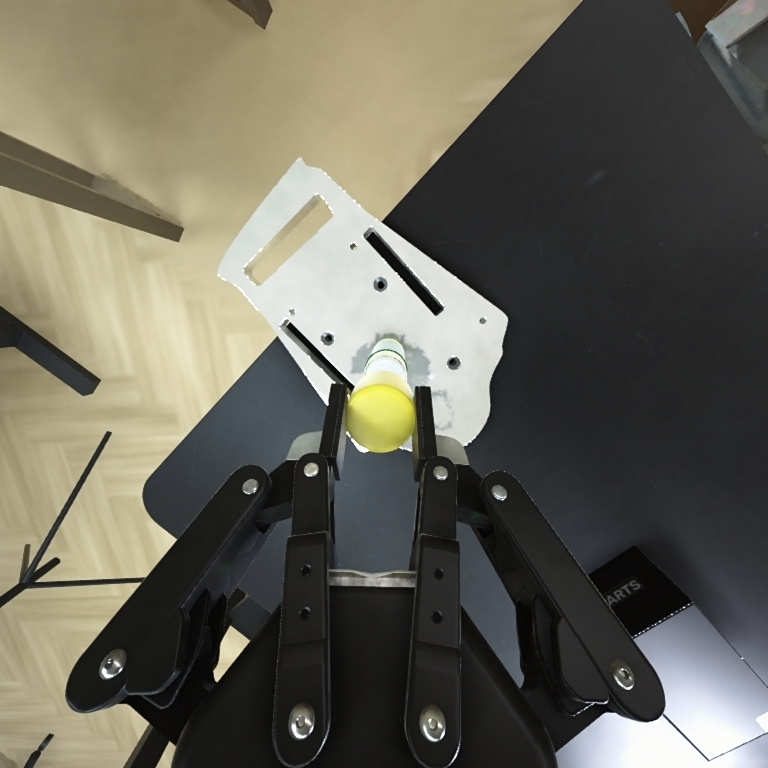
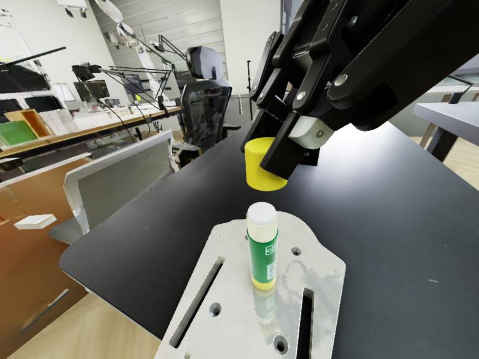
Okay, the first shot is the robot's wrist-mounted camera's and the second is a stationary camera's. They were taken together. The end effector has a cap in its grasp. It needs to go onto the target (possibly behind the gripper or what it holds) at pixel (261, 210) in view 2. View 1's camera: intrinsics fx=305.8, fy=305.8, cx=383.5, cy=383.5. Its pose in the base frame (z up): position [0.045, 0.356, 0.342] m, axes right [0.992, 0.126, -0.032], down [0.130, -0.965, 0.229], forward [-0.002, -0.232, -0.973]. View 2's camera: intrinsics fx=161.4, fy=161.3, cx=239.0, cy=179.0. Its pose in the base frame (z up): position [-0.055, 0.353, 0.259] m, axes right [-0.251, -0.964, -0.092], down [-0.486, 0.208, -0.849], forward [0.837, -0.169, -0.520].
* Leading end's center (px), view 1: (382, 400)
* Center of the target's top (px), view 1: (384, 378)
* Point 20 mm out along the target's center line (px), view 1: (383, 386)
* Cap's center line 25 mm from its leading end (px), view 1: (380, 416)
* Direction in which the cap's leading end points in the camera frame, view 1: [0.03, -0.24, 0.97]
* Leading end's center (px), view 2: (266, 179)
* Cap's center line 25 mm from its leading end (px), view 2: (266, 149)
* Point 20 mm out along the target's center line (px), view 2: (261, 192)
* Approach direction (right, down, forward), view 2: [0.09, 0.85, 0.52]
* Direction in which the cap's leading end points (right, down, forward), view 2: [0.08, 0.85, 0.52]
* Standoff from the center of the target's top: 31 mm
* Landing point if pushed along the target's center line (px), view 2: (266, 209)
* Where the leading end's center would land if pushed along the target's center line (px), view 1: (384, 386)

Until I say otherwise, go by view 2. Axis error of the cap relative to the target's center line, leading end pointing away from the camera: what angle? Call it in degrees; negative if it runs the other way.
0

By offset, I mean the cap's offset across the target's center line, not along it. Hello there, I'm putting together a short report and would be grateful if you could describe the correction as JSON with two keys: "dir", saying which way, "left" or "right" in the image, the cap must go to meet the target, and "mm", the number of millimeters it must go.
{"dir": "left", "mm": 5}

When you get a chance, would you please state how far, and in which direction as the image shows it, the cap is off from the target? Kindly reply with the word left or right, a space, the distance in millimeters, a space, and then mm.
right 5 mm

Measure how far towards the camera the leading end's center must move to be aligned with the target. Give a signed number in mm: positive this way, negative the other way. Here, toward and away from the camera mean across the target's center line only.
+2
